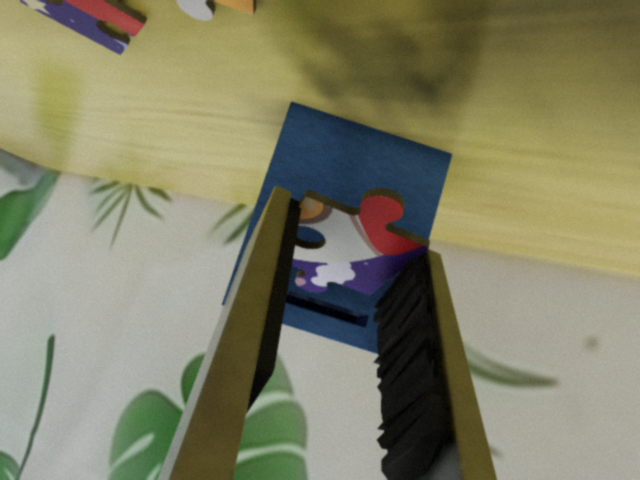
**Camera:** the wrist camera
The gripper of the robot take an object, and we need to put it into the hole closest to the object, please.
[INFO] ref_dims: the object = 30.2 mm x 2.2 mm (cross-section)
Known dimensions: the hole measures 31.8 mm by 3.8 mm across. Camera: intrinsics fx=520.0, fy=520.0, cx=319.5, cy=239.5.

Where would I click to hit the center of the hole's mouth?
(318, 306)
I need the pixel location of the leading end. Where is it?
(306, 286)
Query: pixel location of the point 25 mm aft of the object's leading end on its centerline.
(341, 249)
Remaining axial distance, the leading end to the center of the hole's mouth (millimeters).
Unclear from nearly end-on: roughly 6 to 23 mm. A side view would settle it.
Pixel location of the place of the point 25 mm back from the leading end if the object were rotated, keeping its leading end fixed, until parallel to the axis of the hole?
(311, 280)
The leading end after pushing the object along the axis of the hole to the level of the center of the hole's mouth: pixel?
(304, 289)
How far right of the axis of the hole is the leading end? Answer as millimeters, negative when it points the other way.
-4.2
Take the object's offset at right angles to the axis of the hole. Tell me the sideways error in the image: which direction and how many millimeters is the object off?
Left, 4.2 mm
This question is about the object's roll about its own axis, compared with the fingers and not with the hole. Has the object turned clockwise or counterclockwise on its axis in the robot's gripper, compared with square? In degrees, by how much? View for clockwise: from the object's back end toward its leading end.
0 deg
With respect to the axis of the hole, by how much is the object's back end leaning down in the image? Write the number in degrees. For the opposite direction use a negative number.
-18
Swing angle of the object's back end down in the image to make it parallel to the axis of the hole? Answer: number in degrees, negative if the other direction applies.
18
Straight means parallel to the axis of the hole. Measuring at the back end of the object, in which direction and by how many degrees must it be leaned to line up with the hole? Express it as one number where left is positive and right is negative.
+17°
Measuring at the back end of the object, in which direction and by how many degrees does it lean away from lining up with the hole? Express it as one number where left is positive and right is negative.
-17°
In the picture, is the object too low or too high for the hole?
It's too high in the picture.
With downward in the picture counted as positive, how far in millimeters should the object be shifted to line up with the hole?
+5.0 mm
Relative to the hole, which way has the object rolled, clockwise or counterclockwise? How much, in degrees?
0 deg
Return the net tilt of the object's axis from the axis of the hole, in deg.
25
